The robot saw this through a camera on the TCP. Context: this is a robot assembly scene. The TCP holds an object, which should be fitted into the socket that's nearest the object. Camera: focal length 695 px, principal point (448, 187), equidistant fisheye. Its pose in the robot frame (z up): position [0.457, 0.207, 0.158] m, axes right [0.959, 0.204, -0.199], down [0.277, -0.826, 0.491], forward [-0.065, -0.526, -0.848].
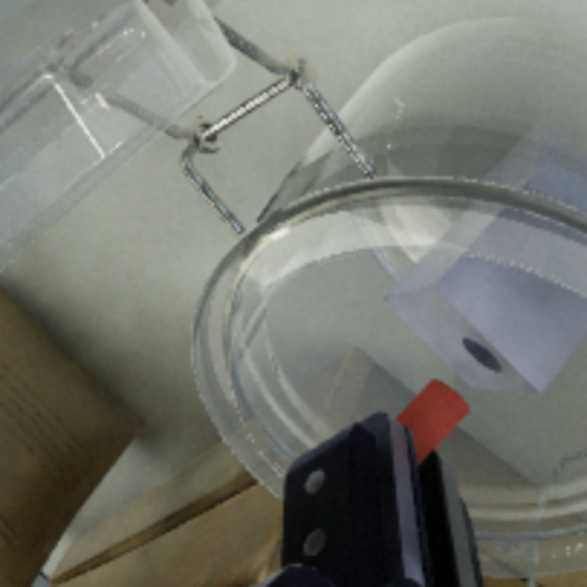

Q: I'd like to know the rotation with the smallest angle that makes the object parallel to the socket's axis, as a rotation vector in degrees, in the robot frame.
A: [0, 0, 0]
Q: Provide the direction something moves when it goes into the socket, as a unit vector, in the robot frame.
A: [0.40, 0.44, -0.81]
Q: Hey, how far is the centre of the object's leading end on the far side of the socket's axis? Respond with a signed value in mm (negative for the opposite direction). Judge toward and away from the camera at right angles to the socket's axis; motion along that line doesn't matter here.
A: -3
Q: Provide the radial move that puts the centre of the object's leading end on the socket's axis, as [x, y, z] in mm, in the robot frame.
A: [-0.5, -2.2, -1.4]
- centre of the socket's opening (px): (482, 355)
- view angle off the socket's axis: 73°
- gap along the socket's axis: 11 mm
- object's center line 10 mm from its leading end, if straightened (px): (417, 433)
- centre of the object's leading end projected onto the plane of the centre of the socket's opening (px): (486, 353)
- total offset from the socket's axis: 3 mm
